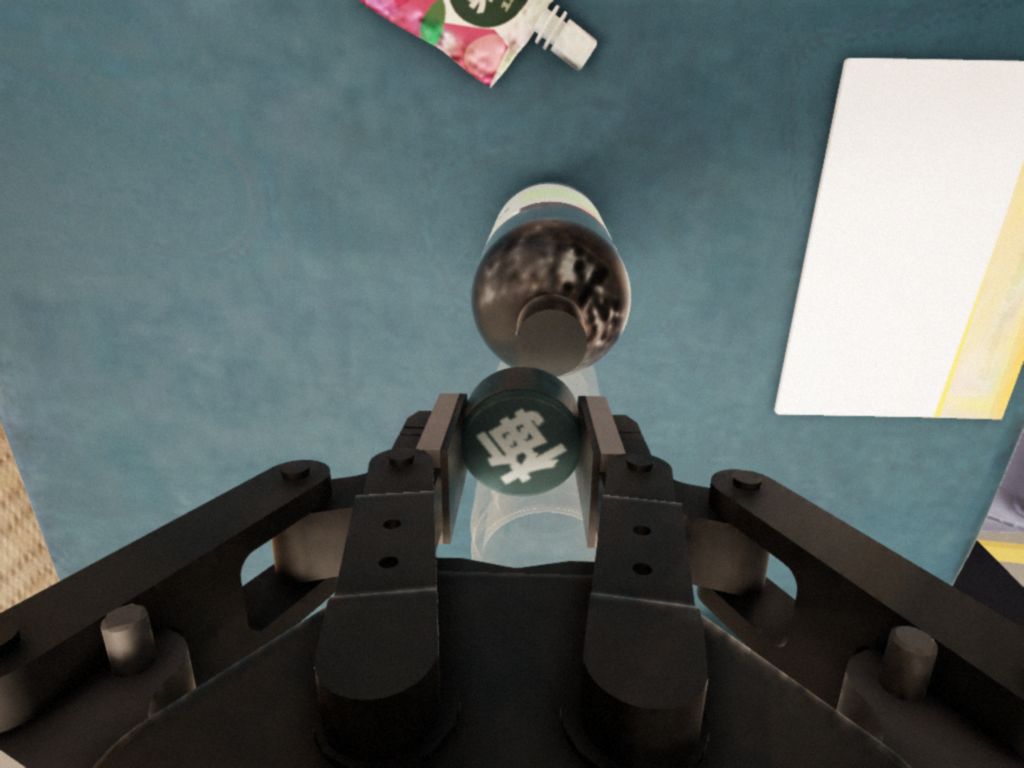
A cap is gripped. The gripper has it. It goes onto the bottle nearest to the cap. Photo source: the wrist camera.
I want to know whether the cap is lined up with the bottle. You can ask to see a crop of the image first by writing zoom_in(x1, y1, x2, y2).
zoom_in(420, 240, 650, 470)
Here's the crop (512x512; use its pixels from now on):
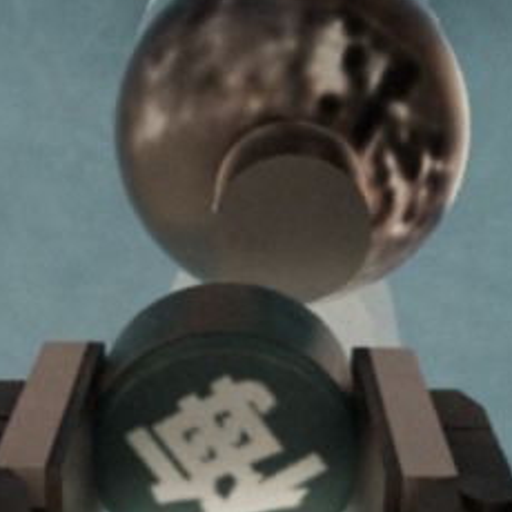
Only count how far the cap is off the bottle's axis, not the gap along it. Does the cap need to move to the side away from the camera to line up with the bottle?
No
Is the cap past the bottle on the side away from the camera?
Yes
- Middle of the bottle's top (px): (292, 231)
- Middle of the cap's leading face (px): (227, 397)
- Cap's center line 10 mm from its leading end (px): (225, 439)
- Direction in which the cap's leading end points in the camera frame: [0.03, -0.42, 0.91]
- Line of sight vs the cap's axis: 28°
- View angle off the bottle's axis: 21°
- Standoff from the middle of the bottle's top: 50.4 mm
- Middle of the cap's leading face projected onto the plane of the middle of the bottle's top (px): (237, 241)
